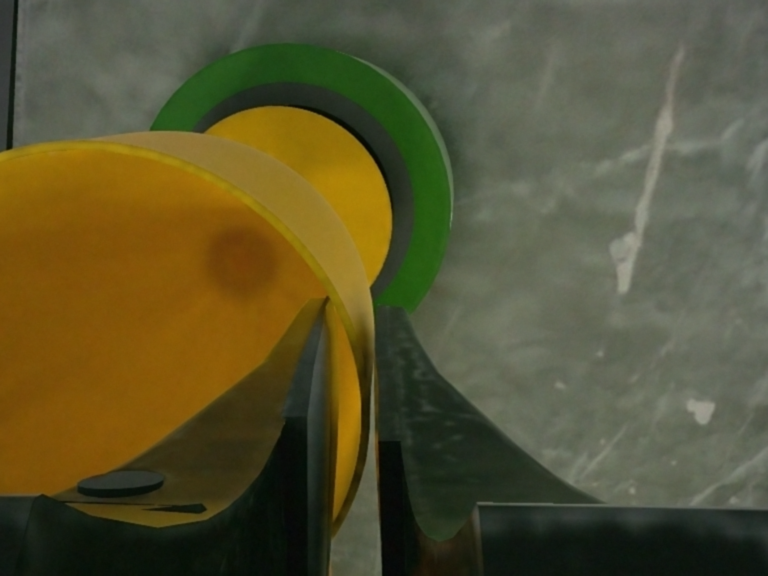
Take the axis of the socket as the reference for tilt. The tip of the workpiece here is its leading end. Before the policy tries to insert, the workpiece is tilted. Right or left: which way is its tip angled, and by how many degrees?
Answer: Left, 2.4 degrees
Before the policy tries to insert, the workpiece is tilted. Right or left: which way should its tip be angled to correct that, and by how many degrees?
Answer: Right, 2.4 degrees
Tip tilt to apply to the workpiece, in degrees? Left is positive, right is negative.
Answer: -2.4°
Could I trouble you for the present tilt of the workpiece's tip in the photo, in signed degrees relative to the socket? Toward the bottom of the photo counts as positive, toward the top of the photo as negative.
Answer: -2.2°
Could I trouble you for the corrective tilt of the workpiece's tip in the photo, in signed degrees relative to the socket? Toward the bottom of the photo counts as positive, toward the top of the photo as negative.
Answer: +2.2°
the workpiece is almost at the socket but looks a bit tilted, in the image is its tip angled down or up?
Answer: its tip is angled up.
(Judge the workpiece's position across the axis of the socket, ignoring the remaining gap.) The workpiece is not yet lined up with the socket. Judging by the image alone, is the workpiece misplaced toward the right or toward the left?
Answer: Toward the right
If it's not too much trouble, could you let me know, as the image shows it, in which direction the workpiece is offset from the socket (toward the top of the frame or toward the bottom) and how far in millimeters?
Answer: Toward the top of the frame, 1.4 mm
